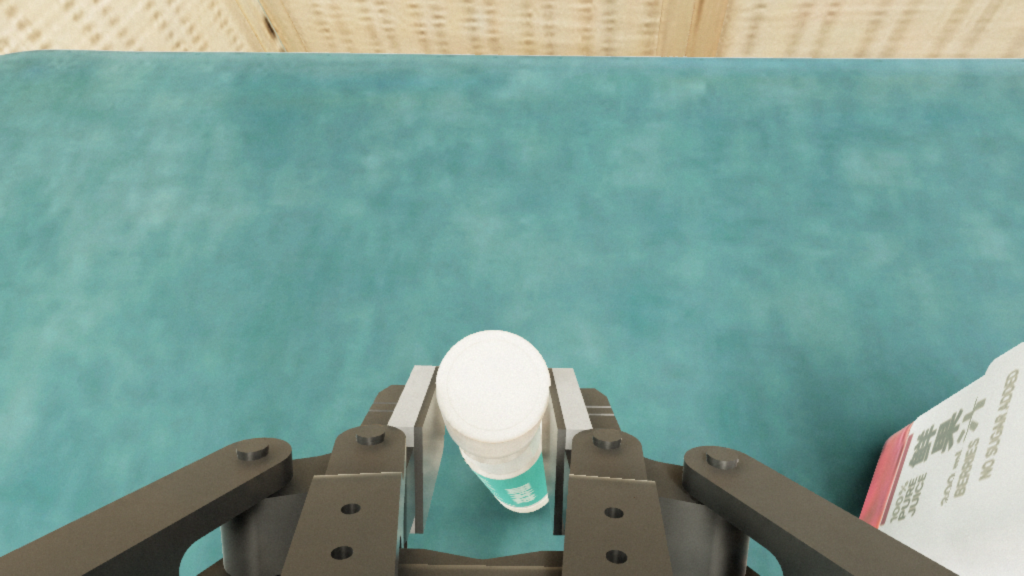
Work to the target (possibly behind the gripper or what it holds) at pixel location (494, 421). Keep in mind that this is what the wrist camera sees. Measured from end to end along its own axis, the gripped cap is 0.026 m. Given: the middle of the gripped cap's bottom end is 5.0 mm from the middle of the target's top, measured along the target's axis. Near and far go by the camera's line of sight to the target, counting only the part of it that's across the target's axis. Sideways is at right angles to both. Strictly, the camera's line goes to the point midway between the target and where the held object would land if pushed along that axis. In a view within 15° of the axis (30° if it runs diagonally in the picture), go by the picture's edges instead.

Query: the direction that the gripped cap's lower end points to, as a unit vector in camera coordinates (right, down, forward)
[-0.03, 0.38, 0.93]
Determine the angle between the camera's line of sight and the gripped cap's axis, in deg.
12°
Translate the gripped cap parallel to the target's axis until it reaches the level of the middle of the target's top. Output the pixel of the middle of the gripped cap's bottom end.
(495, 414)
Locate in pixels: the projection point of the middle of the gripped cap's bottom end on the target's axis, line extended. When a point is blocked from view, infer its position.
(491, 416)
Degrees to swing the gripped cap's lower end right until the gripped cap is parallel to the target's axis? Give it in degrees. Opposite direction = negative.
5
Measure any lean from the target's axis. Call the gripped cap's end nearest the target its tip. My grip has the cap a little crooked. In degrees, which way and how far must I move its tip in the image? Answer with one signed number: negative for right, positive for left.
-5°
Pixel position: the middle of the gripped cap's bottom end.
(492, 408)
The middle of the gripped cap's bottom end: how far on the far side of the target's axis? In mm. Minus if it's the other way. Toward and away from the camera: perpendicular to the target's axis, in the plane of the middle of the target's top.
1.6
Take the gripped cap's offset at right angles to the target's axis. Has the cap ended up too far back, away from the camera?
Yes
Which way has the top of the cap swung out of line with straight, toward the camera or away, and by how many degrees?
Toward the camera, 8°
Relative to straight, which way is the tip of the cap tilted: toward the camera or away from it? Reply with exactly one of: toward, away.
away
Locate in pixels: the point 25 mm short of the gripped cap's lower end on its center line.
(493, 385)
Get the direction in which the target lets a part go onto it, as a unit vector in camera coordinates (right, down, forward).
[0.11, 0.45, 0.89]
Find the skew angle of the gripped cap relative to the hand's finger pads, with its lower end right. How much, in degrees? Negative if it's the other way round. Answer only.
-1
